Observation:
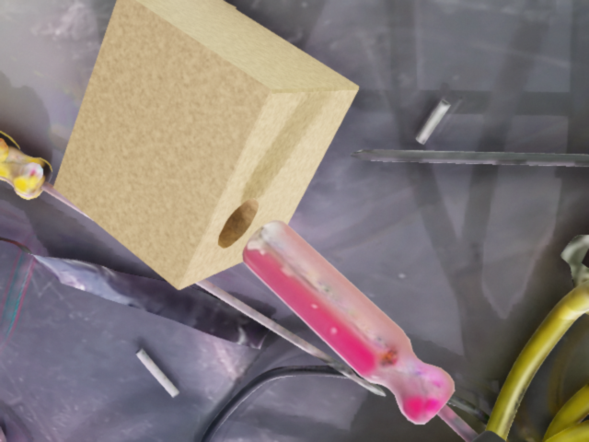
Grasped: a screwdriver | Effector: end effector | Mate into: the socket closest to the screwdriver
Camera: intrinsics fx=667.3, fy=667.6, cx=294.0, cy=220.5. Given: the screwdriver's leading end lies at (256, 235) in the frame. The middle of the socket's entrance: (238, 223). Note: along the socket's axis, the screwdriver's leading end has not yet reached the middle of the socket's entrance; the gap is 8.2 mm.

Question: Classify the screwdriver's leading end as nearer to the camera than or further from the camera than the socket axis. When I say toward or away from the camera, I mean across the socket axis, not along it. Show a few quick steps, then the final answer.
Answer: Leading end at (256, 235), socket at (238, 223)
Gap along the axis ≈ 8.2 mm
Pushed straight in, it lands at (234, 218)
Its miss has a component of 6.3 px nearer to the camera
Scale that way ≈ 1.26 px/mm
Offset = 6.3 / 1.26 = 5.0 mm
Final answer: Nearer

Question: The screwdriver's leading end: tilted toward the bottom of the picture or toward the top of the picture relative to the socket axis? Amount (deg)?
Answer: Up, 6 degrees

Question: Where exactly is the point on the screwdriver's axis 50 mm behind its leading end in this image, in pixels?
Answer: (388, 359)

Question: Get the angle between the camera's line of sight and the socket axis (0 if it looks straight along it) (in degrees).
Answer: 69 degrees

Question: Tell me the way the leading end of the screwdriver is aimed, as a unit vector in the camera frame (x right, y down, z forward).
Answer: [-0.71, -0.64, 0.29]

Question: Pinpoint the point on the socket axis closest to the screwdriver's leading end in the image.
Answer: (259, 239)
